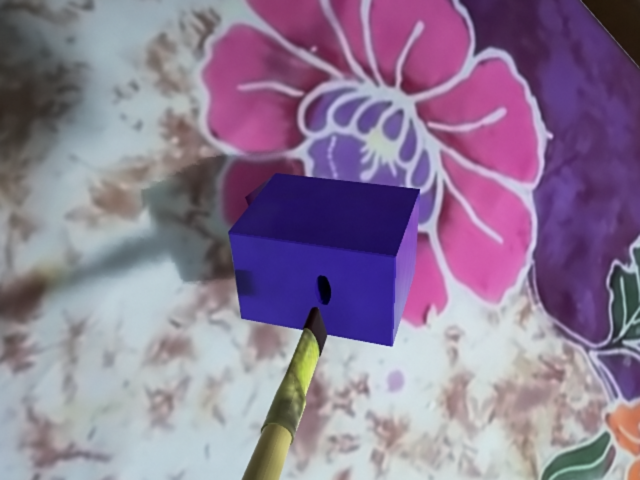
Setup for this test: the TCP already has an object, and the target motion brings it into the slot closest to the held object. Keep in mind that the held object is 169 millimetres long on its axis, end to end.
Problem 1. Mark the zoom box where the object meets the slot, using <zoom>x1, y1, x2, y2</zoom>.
<zoom>240, 230, 450, 440</zoom>
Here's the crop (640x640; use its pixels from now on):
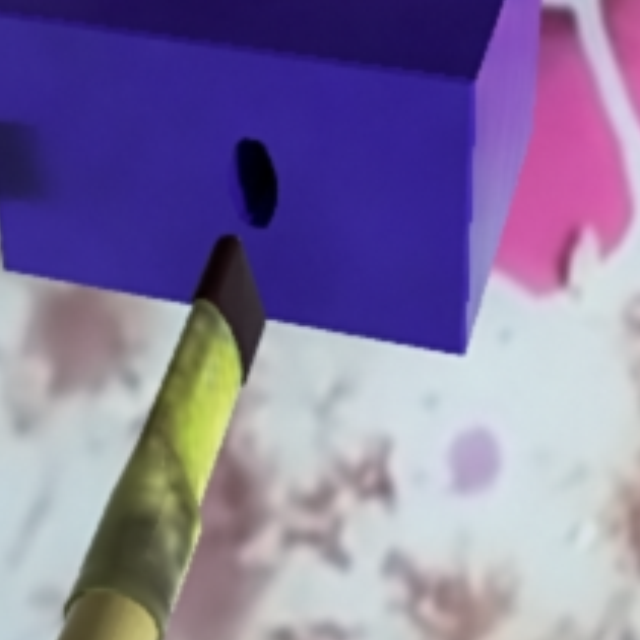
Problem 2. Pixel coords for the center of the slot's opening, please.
(252, 183)
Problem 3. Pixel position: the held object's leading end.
(242, 276)
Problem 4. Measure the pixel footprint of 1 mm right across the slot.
10.2
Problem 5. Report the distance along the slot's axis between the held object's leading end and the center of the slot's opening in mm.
16.8 mm
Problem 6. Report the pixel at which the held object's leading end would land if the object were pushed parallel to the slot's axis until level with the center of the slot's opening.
(295, 163)
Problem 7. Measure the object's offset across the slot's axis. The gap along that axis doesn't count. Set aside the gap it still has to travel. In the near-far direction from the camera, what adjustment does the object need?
Move it farther from the camera.
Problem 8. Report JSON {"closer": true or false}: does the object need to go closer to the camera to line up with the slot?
{"closer": false}
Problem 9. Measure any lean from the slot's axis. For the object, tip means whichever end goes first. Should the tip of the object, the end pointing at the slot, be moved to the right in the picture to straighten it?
Yes
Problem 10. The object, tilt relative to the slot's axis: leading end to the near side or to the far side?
far side
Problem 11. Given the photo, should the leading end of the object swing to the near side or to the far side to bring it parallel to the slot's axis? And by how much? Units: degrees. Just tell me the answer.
near side, 7 deg
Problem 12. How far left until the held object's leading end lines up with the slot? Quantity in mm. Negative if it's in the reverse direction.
2.9
